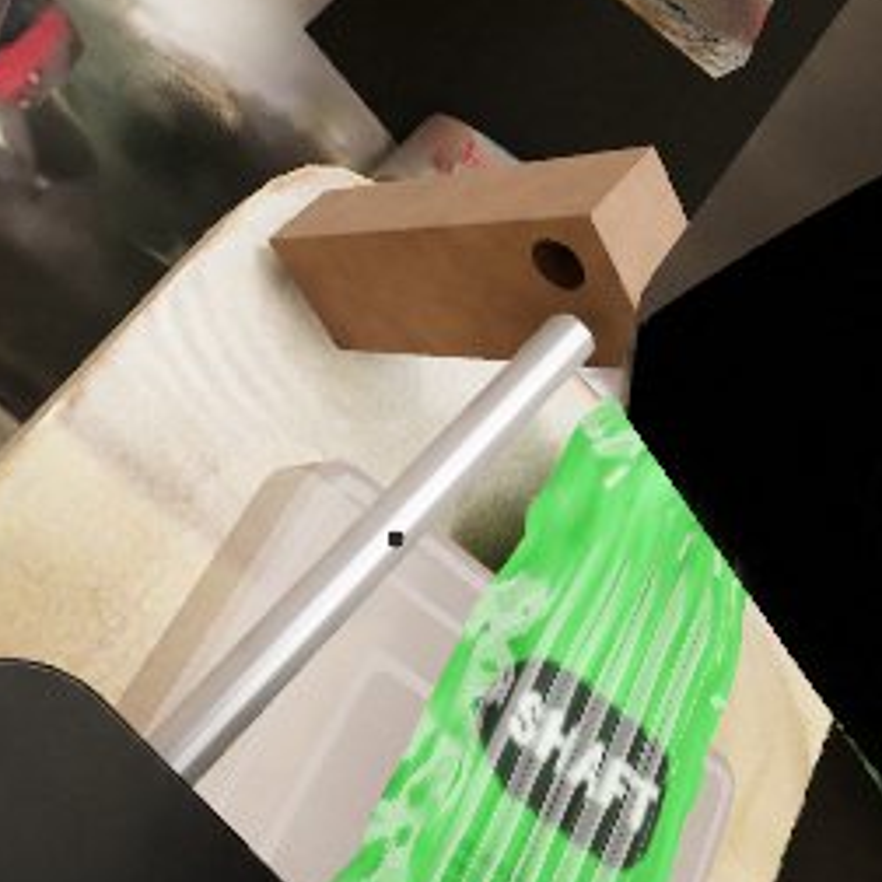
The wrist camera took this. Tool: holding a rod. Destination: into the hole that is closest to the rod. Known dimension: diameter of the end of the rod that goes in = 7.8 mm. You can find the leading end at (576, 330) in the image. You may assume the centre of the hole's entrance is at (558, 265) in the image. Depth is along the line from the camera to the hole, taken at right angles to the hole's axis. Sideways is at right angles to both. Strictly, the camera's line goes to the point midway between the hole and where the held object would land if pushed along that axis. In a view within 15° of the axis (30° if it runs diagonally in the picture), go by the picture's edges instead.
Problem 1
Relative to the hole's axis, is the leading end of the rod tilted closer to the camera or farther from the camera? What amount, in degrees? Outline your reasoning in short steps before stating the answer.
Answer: If it were straight, the rod would be seen about 55° from end-on
It's seen about 62° from end-on
Its tail end leans 62 - 55 = 7° farther from the camera, so its leading end points closer to the camera
Answer: Closer, 7°
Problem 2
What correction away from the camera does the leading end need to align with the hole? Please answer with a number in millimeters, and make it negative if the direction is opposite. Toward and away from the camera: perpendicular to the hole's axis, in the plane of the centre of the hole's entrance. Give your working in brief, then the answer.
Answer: Leading end at (576, 330), hole at (558, 265)
Gap along the axis ≈ 4.4 mm
Pushed straight in, it lands at (592, 311)
Its miss has a component of 12.1 px farther from the camera
Scale that way ≈ 4.11 px/mm
Offset = 12.1 / 4.11 = 2.9 mm
Answer: -2.9
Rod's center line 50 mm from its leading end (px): (330, 591)
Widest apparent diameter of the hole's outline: 63 px
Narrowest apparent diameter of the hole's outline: 38 px
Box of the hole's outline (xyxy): [531, 239, 585, 290]
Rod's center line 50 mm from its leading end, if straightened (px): (350, 596)
